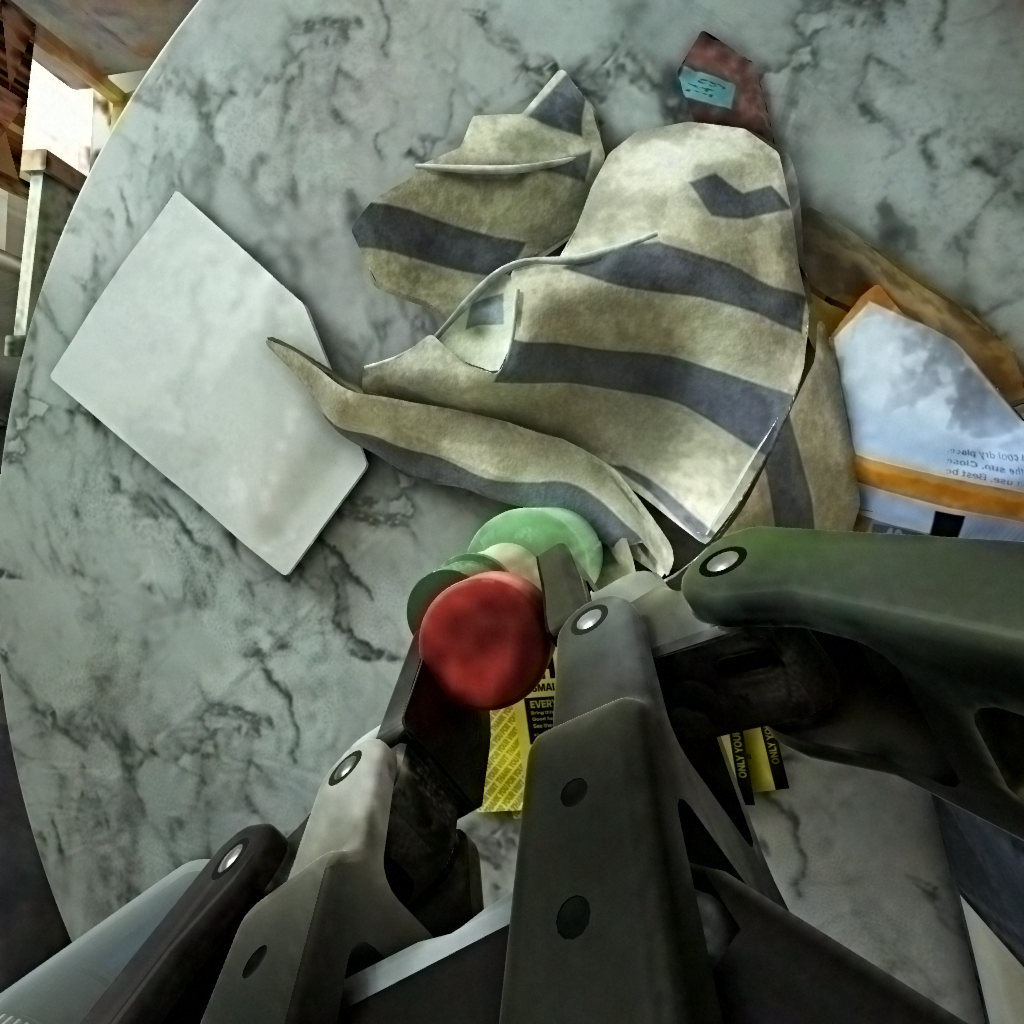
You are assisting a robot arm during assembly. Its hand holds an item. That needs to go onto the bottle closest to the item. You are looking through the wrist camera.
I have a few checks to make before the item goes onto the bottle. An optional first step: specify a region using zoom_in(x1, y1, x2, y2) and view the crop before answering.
zoom_in(260, 400, 630, 770)
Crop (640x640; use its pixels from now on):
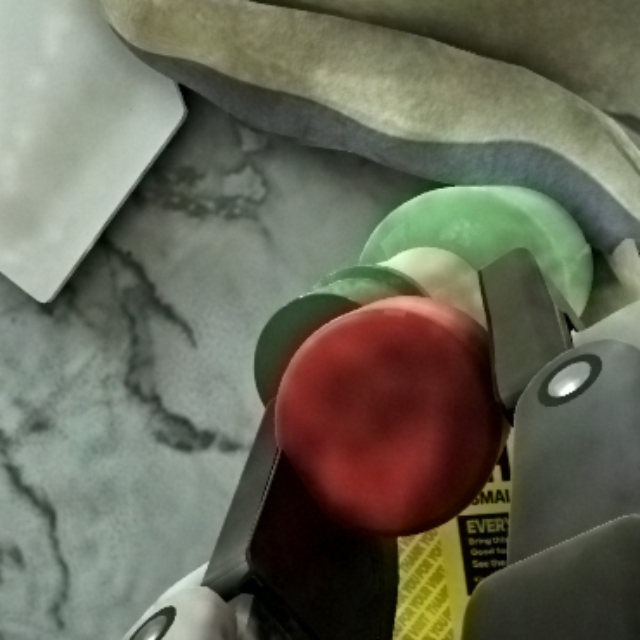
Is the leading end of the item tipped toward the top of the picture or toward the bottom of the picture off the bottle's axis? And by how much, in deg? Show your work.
Leading end at (410, 398)
10 mm back along its center line: (390, 418)
If it were straight, that would be at (390, 419)
The difference has a component of 0.3 px toward the top of the picture
At about 8.78 px/mm, that's 0.3 / 8.78 = 0.0 mm
Its tail end leans asin(0.0 / 10) = 0° that way
Answer: 0°
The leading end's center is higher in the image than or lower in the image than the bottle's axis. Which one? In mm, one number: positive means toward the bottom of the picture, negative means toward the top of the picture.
1.7
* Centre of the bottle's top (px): (324, 370)
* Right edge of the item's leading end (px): (515, 403)
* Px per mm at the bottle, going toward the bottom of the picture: 7.4
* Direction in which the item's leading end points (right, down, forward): [0.19, 0.00, 0.98]
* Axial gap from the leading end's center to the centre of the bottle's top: 6.4 mm
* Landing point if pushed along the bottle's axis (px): (420, 387)
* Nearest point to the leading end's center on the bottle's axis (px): (309, 380)
